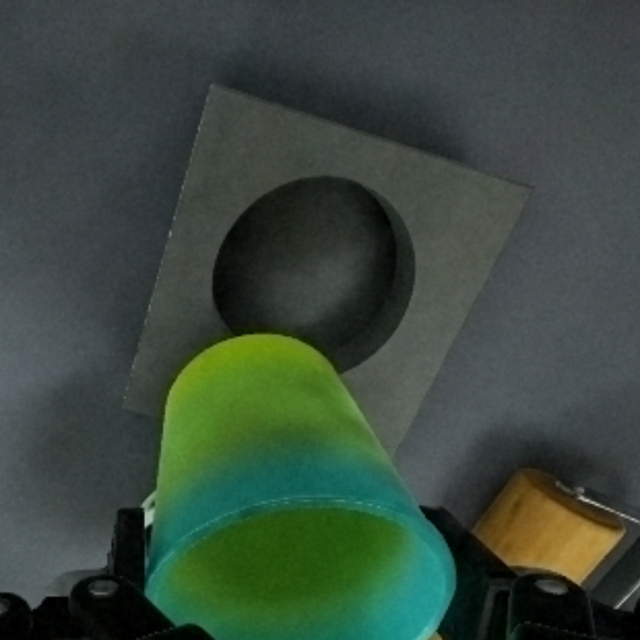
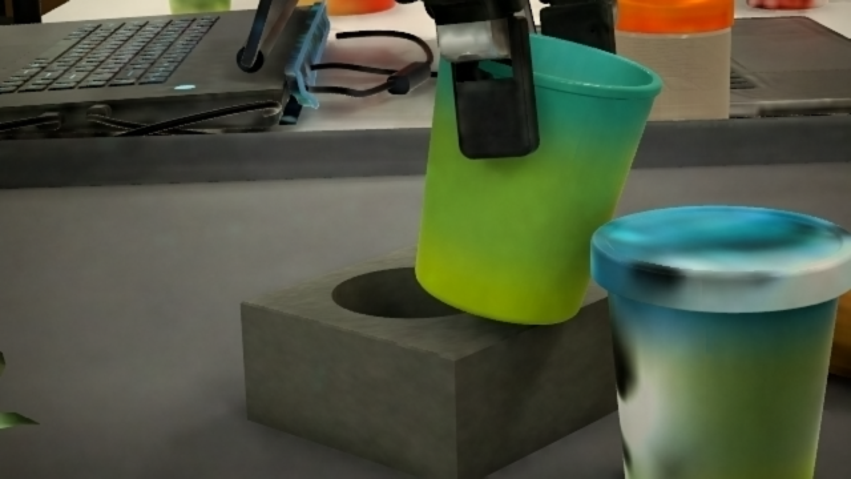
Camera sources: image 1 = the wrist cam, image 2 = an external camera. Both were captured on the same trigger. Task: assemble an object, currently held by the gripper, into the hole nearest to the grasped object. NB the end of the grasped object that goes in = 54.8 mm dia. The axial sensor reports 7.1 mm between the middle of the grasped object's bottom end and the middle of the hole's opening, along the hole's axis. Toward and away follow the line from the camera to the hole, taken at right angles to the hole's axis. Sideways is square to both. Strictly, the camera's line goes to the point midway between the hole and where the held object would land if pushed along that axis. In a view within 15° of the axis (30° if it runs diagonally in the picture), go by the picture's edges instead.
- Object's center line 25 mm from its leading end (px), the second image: (514, 217)
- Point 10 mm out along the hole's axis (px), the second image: (416, 261)
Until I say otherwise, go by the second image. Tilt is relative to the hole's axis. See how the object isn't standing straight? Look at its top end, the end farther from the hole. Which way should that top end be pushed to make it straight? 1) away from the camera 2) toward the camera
1
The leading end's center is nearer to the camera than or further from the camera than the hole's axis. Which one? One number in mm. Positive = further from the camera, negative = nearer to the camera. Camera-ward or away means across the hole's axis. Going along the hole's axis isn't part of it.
-27.5
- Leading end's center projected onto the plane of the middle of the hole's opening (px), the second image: (496, 316)
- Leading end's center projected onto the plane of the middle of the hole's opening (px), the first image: (250, 399)
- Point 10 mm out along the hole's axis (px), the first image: (317, 294)
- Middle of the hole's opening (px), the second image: (417, 291)
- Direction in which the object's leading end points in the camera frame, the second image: [-0.20, 0.93, 0.30]
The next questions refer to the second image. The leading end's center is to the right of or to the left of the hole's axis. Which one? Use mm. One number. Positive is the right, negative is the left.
24.7
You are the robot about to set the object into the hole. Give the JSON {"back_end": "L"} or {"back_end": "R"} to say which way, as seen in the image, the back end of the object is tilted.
{"back_end": "R"}
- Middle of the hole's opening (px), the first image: (311, 285)
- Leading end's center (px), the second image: (496, 294)
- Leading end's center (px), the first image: (252, 408)
